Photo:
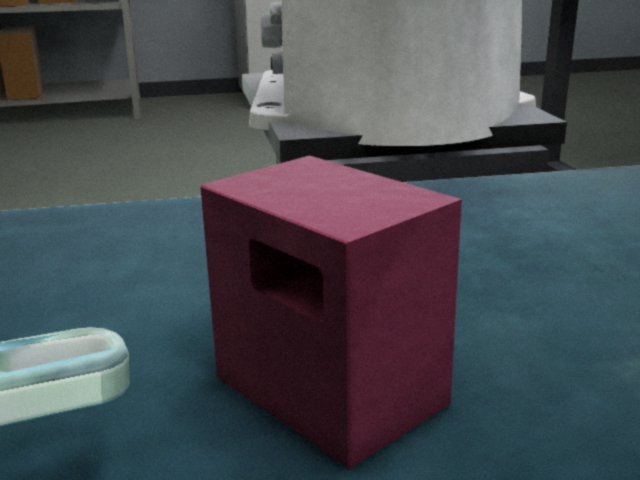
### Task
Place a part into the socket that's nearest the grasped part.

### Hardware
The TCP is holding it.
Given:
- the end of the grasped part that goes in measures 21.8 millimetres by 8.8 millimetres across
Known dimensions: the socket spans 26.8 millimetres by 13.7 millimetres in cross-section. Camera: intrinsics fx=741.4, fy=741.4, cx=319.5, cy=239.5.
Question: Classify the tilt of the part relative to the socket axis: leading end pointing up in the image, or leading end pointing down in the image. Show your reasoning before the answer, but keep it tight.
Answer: Leading end at (126,356)
20 mm back along its center line: (31,374)
If it were straight, that would be at (38,392)
The difference has a component of 18.8 px up in the image
At about 4.82 px/mm, that's 18.8 / 4.82 = 3.9 mm
Its back end leans asin(3.9 / 20) = 11° that way, so its leading end points down in the image
So: down

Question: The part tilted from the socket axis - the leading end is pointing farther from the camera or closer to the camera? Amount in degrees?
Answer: 6 deg closer

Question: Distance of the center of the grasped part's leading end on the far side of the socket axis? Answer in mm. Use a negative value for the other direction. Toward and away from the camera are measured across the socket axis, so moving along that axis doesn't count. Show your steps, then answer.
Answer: Leading end at (126,356), socket at (284,279)
Gap along the axis ≈ 35.5 mm
Pushed straight in, it lands at (252,304)
Its miss has a component of 39.1 px farther from the camera
Scale that way ≈ 2.24 px/mm
Offset = 39.1 / 2.24 = 17.5 mm
So: 17.5

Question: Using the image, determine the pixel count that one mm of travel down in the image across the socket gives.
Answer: 4.3

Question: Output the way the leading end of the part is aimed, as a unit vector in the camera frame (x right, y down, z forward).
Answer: [0.85, -0.11, 0.51]

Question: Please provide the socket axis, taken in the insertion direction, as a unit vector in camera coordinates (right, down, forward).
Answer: [0.74, -0.27, 0.62]

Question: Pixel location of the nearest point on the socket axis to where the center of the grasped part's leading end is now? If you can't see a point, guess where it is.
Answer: (151,331)

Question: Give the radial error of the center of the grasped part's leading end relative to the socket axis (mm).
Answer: 17.7
